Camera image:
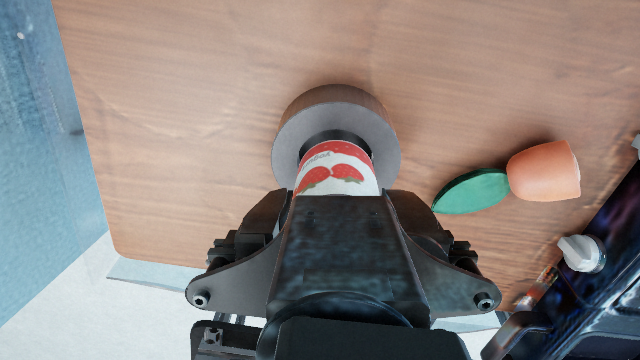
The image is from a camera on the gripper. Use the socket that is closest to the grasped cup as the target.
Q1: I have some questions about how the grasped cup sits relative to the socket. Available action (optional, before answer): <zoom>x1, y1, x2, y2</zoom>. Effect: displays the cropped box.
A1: <zoom>270, 110, 400, 240</zoom>
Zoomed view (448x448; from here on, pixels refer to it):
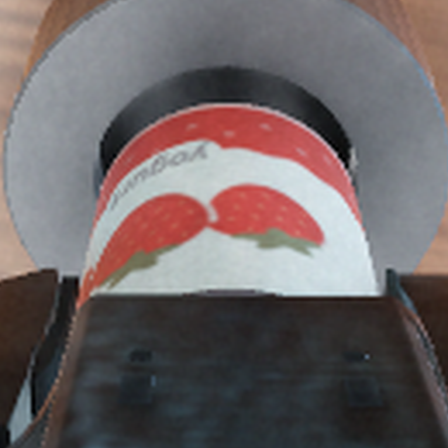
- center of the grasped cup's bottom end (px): (226, 220)
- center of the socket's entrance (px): (224, 186)
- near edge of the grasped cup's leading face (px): (226, 100)
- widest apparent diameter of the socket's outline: 264 px
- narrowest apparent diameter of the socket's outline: 225 px
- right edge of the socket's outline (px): (357, 187)
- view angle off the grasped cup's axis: 28 degrees
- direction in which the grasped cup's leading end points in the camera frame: [0.03, -0.49, 0.87]
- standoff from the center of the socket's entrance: 11.0 mm
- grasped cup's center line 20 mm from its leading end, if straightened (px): (226, 290)
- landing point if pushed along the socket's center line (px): (226, 187)
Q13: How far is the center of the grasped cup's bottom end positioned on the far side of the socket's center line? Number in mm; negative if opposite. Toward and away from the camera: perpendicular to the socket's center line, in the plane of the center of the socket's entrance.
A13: 0.1
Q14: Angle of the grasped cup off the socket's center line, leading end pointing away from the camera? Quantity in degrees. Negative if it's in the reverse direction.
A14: 5
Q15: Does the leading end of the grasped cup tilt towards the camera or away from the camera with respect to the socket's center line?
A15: away
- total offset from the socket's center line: 0.4 mm
